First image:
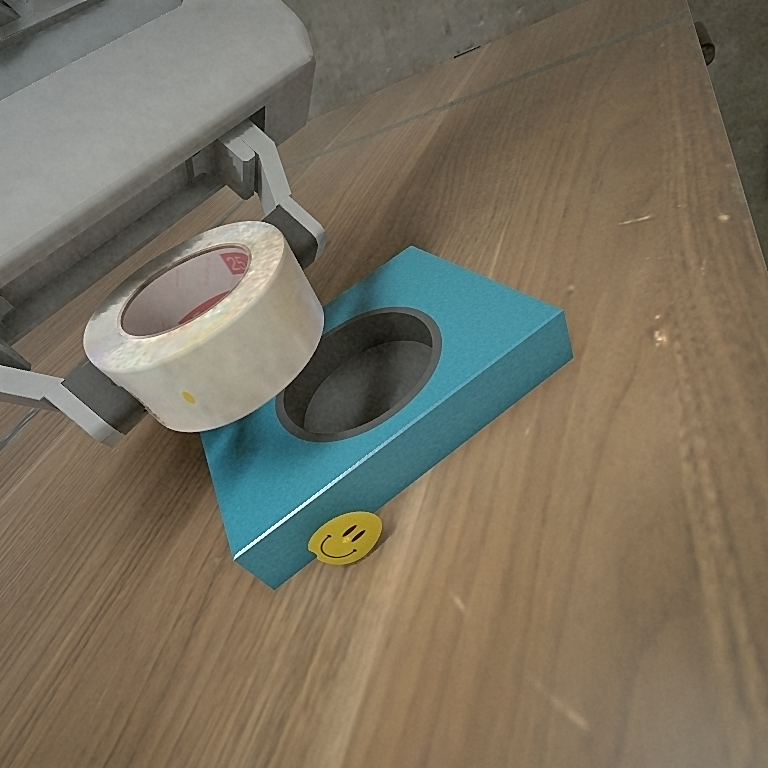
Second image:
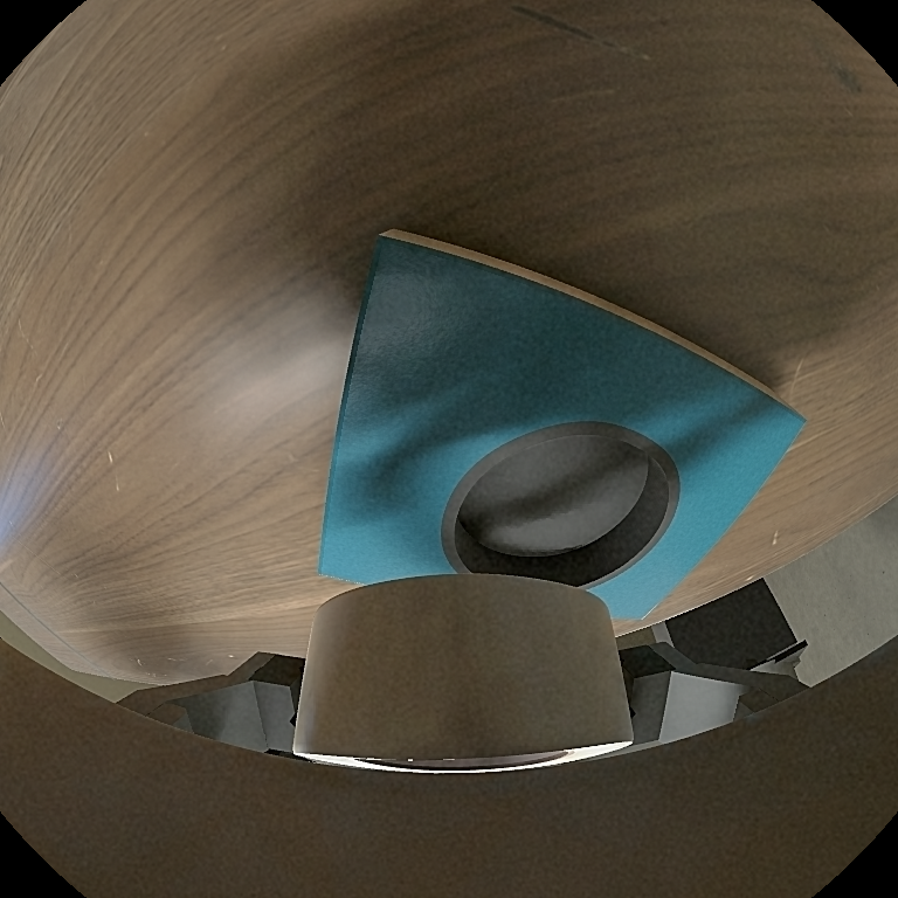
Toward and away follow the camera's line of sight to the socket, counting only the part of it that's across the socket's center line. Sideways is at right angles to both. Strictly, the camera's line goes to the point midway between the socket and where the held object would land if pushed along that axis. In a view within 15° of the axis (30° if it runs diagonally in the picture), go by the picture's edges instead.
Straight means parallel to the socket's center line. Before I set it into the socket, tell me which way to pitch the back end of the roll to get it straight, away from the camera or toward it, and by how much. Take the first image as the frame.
Away from the camera by 7°
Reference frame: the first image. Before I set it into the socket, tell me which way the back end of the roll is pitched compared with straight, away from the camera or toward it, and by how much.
Toward the camera by 7°
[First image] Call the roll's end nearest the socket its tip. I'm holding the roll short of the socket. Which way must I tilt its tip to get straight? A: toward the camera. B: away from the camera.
A
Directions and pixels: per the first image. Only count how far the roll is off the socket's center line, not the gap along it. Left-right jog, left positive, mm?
-32.7 mm
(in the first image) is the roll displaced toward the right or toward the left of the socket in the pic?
toward the left
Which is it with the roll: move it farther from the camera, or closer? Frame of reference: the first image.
Move it farther from the camera, 7.4 mm.
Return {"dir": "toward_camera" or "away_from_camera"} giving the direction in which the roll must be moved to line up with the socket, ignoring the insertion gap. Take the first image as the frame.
{"dir": "away_from_camera"}
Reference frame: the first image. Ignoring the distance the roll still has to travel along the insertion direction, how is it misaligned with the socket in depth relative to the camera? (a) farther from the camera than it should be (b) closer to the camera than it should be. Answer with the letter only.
b
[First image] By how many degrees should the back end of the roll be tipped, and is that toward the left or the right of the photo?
2°, toward the left.
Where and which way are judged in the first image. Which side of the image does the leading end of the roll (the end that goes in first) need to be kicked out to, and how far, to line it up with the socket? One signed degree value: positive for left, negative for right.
-2°
